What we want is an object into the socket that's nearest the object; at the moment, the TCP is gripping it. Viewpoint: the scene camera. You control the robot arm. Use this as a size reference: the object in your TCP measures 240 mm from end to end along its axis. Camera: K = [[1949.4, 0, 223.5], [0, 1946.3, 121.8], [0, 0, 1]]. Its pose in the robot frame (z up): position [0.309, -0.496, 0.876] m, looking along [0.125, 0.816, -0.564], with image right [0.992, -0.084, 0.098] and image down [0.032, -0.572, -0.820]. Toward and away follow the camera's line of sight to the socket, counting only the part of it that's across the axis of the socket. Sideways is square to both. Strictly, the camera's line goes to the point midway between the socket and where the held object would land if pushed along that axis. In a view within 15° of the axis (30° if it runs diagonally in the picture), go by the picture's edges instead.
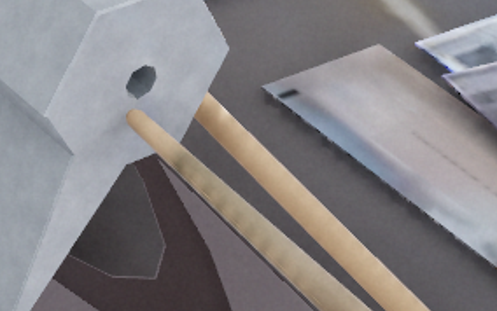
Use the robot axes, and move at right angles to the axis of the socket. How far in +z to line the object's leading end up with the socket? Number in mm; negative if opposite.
4.6
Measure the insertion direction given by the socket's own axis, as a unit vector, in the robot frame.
[-0.56, 0.83, 0.00]
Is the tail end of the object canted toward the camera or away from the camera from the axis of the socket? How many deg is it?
Toward, 3°
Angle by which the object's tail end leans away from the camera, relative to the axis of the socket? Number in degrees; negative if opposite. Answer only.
-3
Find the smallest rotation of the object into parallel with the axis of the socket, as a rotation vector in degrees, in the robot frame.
[0, 0, 4]
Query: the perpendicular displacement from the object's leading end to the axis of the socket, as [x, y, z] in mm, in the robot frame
[2.3, 1.5, 4.6]
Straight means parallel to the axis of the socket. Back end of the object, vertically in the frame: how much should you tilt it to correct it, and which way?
2°, up
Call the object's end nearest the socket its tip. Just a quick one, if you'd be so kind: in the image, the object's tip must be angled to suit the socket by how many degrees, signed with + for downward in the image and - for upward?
+2°
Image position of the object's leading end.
[131, 114]
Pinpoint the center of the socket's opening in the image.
[141, 82]
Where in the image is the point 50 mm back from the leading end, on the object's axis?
[318, 286]
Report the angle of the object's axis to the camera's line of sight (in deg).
48°
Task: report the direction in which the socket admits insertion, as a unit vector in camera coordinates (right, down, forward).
[-0.62, -0.49, 0.61]
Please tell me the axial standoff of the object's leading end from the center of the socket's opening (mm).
1.5 mm
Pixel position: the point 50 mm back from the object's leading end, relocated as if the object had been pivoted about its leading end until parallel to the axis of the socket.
[334, 281]
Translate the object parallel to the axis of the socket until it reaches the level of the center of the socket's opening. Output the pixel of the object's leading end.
[125, 110]
